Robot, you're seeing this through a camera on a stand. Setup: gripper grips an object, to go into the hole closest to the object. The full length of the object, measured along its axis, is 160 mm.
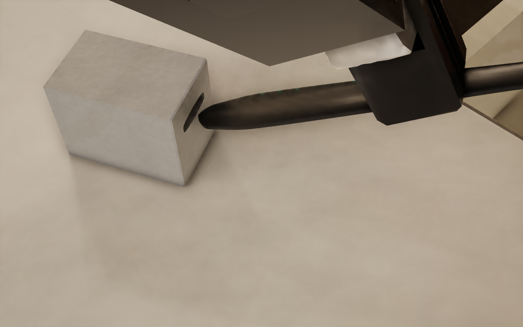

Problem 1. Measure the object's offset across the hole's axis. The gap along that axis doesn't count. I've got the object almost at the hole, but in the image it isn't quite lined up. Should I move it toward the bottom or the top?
top
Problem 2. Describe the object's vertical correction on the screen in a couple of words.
Move it up
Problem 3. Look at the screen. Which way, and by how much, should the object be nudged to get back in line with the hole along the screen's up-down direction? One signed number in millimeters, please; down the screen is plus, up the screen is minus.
-1.3 mm
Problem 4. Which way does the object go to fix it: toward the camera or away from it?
Toward the camera, 1.4 mm.
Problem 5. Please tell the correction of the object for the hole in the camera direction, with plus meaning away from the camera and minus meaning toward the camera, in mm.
-1.4 mm
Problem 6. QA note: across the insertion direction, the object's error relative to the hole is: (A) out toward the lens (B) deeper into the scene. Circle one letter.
B
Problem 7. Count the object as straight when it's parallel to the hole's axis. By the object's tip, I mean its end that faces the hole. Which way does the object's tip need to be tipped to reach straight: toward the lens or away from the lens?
Toward the lens, by 14°.
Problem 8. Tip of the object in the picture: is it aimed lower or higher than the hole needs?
lower
